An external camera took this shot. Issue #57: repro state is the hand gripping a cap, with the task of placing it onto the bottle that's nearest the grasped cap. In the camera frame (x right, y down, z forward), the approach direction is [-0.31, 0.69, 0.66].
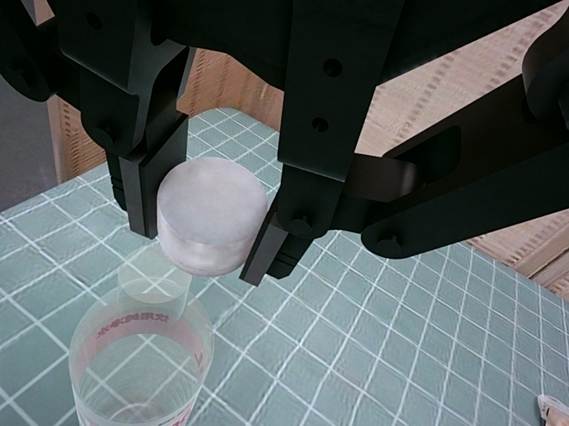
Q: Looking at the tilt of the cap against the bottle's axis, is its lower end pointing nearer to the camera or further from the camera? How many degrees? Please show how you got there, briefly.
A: Lower end at [208, 233]
20 mm back along its center line: [214, 199]
If it were straight, that would be at [220, 188]
The difference has a component of 10.2 px nearer to the camera
At about 2.34 px/mm, that's 10.2 / 2.34 = 4.4 mm
Its rear end leans asin(4.4 / 20) = 13° that way, so its lower end points further from the camera
Answer: further, 13 degrees
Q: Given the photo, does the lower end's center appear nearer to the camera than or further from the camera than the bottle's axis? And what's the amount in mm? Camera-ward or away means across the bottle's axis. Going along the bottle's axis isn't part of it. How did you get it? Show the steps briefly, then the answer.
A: Lower end at [208, 233], bottle at [156, 272]
Gap along the axis ≈ 29.1 mm
Pushed straight on, it lands at [195, 283]
Its miss has a component of 5.5 px nearer to the camera
Scale that way ≈ 2.25 px/mm
Offset = 5.5 / 2.25 = 2.4 mm
Answer: nearer, 2.4 mm
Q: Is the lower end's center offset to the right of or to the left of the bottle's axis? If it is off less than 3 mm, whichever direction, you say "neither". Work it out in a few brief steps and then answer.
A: Lower end at [208, 233], bottle at [156, 272]
Gap along the axis ≈ 29.1 mm
Pushed straight on, it lands at [195, 283]
Its miss has a component of 40.4 px to the right
Scale that way ≈ 2.76 px/mm
Offset = 40.4 / 2.76 = 14.6 mm
Answer: right
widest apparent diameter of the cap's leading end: 96 px
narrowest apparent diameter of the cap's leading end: 82 px
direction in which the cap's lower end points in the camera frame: [-0.25, 0.53, 0.81]
